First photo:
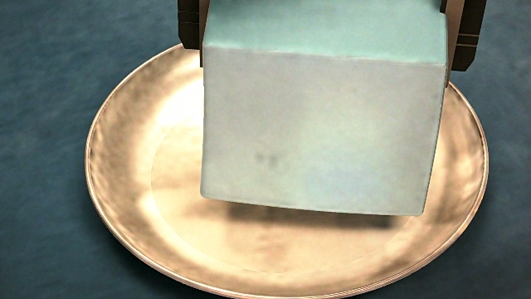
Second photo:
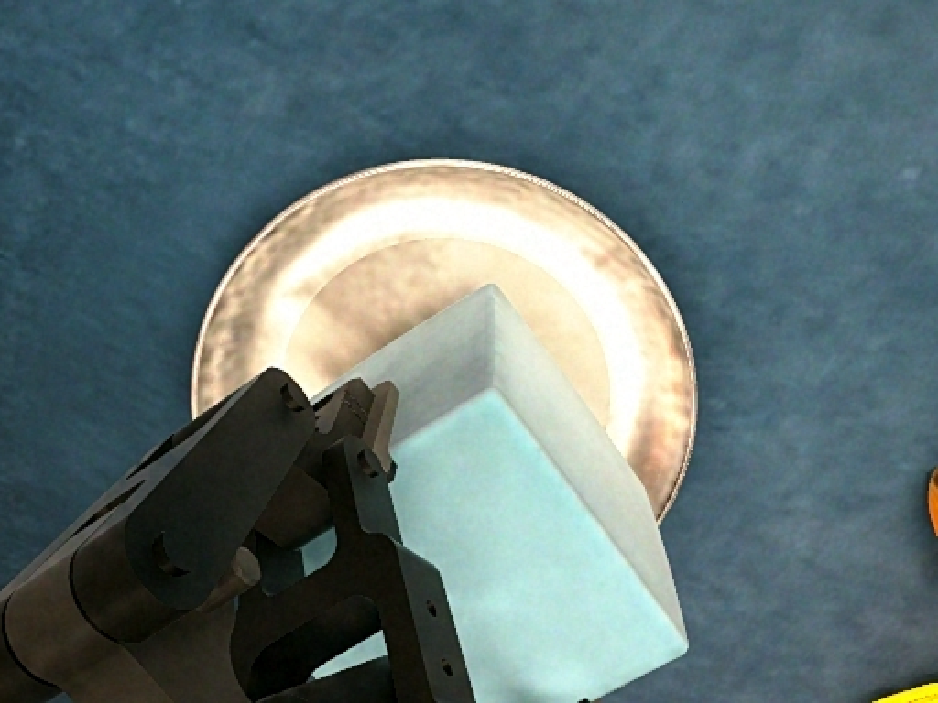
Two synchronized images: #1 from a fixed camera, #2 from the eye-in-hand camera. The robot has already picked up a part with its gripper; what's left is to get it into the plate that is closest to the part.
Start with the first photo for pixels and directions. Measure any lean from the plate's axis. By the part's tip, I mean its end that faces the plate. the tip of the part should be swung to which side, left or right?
right
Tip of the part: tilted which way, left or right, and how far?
2.1° to the left
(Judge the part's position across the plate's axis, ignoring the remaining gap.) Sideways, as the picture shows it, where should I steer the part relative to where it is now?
Further left
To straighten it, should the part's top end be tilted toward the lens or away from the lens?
Away from the lens, 2.8 degrees.
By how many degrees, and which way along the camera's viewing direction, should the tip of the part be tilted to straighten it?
2.8° toward the camera
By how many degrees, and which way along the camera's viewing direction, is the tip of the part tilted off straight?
2.8° away from the camera
